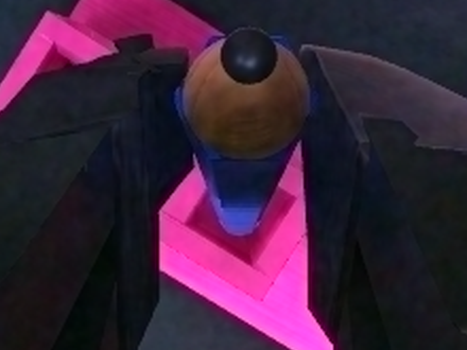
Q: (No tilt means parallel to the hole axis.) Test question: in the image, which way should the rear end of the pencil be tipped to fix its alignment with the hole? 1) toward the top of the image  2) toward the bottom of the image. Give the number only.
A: 2

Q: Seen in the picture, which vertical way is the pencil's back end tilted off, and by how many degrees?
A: Up, 11°

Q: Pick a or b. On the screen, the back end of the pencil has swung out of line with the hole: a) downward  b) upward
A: b

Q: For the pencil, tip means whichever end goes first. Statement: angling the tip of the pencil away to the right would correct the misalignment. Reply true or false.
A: false

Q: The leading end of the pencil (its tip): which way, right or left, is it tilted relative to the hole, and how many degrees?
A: Right, 2°
